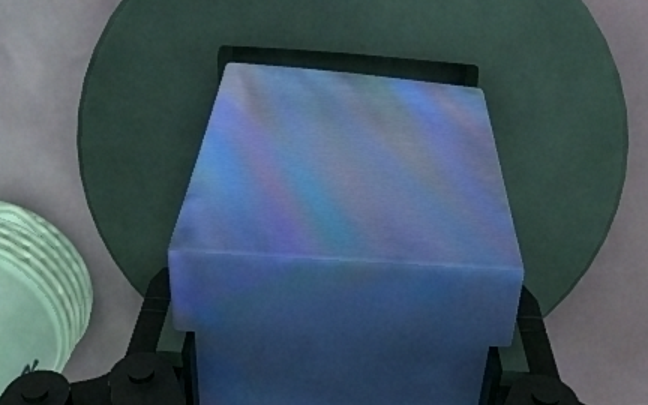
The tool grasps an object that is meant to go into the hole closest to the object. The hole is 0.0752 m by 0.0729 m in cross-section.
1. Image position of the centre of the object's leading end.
(344, 187)

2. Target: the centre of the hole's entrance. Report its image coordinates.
(342, 176)

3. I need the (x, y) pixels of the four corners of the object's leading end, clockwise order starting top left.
(226, 60), (491, 81), (446, 295), (222, 275)

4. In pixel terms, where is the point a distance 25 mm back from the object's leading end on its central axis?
(344, 238)

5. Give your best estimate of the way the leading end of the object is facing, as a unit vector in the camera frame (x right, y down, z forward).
[0.08, -0.54, 0.84]

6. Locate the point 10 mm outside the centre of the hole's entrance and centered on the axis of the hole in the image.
(341, 192)

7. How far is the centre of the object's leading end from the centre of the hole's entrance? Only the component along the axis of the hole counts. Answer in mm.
6.4 mm

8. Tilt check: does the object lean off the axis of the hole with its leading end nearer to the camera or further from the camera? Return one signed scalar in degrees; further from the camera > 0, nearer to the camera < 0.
-5

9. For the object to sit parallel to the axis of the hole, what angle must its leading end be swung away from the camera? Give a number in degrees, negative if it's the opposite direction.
5

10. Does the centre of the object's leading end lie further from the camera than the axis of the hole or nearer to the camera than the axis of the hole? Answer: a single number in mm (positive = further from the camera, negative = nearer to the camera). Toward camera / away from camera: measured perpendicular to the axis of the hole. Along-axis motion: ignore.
0.1

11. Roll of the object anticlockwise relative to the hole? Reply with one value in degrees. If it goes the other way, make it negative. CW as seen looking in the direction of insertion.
-2

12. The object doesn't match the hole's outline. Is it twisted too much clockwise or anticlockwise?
clockwise

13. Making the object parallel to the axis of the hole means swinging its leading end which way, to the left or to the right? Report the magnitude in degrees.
2 degrees right

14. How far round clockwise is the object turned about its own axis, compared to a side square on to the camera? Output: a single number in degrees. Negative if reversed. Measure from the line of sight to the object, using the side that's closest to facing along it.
5
